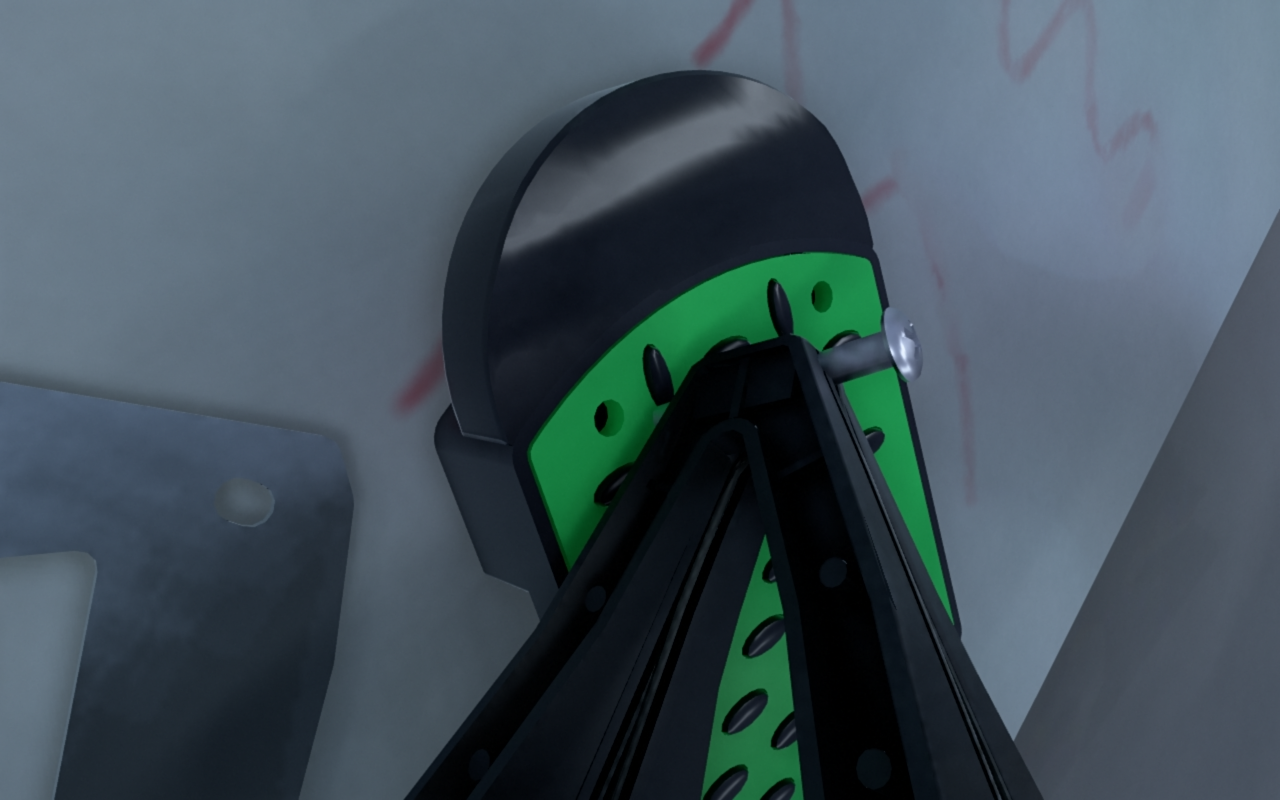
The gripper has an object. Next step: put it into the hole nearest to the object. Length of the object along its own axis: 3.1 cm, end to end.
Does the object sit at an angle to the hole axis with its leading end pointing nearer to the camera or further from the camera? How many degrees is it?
17° nearer
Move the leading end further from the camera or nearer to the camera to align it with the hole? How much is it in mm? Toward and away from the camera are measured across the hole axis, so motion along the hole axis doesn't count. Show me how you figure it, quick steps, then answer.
Leading end at x=662, y=422, hole at x=609, y=418
Gap along the axis ≈ 2.6 mm
Pushed straight in, it lands at x=648, y=420
Its miss has a component of 38.7 px further from the camera
Scale that way ≈ 6.75 px/mm
Offset = 38.7 / 6.75 = 5.7 mm
Final answer: 5.7 mm nearer
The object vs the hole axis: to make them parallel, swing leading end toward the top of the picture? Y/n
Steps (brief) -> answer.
Leading end at x=662, y=422
30 mm back along its center line: x=905, y=343
If it were straight, that would be at x=866, y=450
The difference has a component of 116.8 px toward the top of the picture
At about 10.29 px/mm, that's 116.8 / 10.29 = 11.4 mm
Its rear end leans asin(11.4 / 30) = 22° that way, so its leading end points toward the bottom of the picture
Final answer: yes
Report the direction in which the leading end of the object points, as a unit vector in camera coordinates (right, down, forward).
[-0.81, 0.28, 0.52]
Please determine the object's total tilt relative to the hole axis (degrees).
28
